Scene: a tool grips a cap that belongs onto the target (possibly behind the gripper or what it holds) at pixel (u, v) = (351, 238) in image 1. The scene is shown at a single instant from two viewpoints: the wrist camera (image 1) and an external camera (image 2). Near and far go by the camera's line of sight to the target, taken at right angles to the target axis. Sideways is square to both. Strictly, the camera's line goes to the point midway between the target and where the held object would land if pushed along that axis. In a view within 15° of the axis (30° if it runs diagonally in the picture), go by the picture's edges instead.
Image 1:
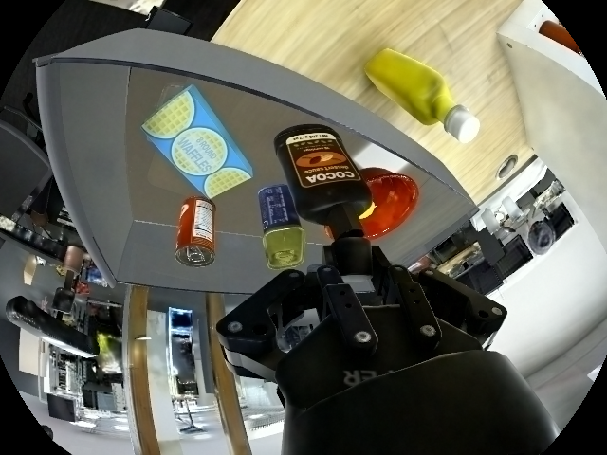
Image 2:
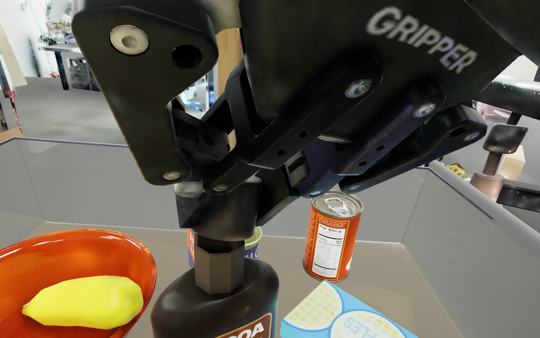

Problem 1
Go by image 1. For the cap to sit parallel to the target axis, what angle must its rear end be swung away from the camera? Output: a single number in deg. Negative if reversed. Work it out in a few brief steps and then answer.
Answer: Leading end at [351, 244]
20 mm back along its center line: [352, 270]
If it were straight, that would be at [360, 267]
The difference has a component of 1.1 px farther from the camera
At about 0.5 px/mm, that's 1.1 / 0.5 = 2.2 mm
Its rear end leans asin(2.2 / 20) = 6° that way, so its leading end points closer to the camera
So: -6

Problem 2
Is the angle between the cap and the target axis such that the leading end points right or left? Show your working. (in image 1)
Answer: Leading end at [351, 244]
20 mm back along its center line: [352, 270]
If it were straight, that would be at [360, 267]
The difference has a component of 8.6 px left
At about 1.4 px/mm, that's 8.6 / 1.4 = 6.1 mm
Its rear end leans asin(6.1 / 20) = 18° that way, so its leading end points right
So: Right
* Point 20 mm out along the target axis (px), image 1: [360, 260]
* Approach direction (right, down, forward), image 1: [-0.22, -0.78, 0.58]
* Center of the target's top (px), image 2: [219, 238]
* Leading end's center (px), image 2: [222, 229]
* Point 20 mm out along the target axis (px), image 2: [219, 202]
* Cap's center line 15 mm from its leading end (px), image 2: [227, 198]
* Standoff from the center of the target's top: 4.9 mm
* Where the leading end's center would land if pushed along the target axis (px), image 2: [222, 237]
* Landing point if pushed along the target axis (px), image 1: [348, 238]

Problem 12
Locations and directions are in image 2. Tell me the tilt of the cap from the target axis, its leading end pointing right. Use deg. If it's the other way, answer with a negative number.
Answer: -9
